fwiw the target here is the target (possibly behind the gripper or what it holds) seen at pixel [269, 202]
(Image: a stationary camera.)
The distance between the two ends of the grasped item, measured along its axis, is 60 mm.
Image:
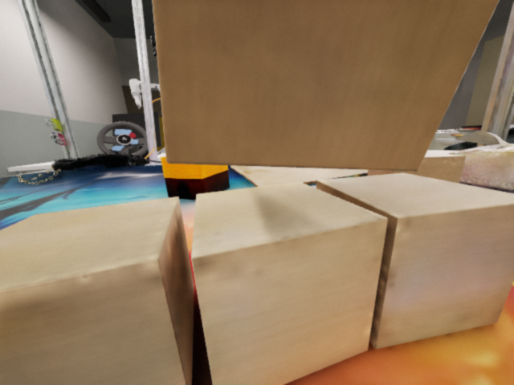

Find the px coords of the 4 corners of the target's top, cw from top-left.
(195, 193), (300, 181), (390, 218), (189, 258)

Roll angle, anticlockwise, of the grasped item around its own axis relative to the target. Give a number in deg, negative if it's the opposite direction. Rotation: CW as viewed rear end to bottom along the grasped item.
-1

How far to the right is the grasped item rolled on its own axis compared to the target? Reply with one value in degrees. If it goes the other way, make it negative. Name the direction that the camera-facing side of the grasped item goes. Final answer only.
-1

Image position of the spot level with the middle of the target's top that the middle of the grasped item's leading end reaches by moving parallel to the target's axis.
(275, 209)

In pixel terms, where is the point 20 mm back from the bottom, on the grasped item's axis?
(283, 74)

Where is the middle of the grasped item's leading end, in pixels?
(273, 142)

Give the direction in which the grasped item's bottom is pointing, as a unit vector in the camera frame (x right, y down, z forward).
[-0.11, 0.91, 0.41]

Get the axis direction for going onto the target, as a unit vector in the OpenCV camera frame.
[0.05, 0.96, 0.28]

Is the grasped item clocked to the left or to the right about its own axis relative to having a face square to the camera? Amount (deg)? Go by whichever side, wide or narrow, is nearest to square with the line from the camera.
21 deg right

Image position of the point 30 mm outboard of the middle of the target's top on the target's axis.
(266, 126)

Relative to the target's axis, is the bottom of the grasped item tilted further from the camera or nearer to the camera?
Further

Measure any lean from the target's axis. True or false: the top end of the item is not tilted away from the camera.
True

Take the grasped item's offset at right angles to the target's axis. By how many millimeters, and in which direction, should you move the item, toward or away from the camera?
7.8 mm away from the camera

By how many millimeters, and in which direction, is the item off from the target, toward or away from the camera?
7.8 mm toward the camera
